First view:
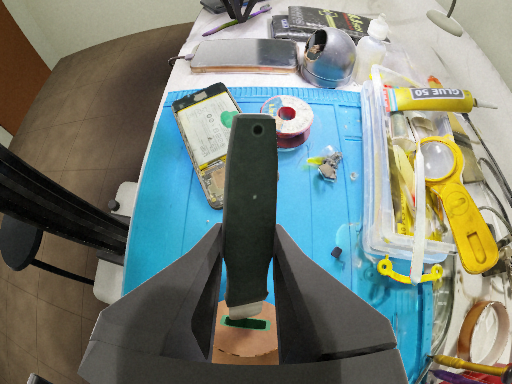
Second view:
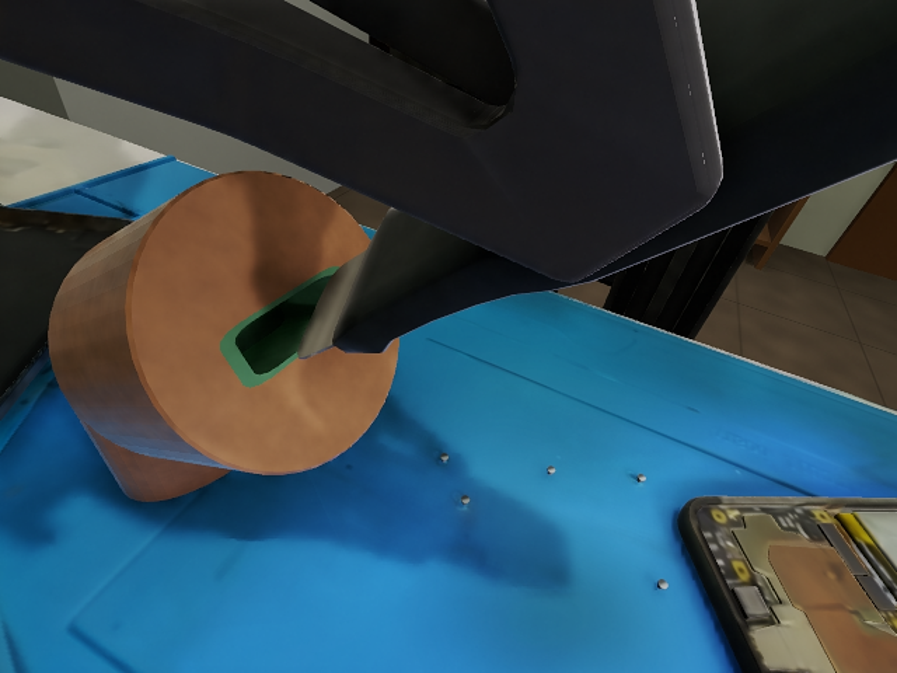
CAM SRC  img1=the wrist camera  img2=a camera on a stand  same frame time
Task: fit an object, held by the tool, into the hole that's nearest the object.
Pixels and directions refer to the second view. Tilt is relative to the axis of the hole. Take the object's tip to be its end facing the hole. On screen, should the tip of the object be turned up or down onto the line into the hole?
up

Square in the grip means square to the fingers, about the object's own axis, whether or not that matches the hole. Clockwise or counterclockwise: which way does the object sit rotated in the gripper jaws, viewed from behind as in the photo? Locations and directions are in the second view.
Counterclockwise

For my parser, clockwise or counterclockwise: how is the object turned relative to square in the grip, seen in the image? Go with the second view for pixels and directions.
counterclockwise

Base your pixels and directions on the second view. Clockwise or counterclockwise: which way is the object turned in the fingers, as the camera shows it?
counterclockwise

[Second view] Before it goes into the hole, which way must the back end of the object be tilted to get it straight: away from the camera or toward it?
The back end must be tilted 5° away from the camera.

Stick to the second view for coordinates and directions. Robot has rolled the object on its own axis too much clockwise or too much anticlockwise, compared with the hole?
anticlockwise

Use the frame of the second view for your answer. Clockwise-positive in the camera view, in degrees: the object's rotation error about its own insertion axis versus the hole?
-26°
